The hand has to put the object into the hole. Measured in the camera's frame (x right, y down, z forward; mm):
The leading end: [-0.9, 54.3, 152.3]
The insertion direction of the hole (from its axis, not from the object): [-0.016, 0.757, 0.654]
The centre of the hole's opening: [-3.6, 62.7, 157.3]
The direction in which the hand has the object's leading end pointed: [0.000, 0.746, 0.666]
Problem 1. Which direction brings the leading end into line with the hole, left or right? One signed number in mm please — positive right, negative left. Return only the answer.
-3

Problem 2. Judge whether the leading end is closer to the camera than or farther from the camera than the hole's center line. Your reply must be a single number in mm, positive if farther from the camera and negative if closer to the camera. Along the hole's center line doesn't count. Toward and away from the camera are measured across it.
+2

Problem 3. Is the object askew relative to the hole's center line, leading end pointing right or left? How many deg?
right, 1 degree

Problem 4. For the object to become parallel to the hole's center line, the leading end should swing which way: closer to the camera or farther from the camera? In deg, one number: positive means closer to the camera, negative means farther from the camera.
+1
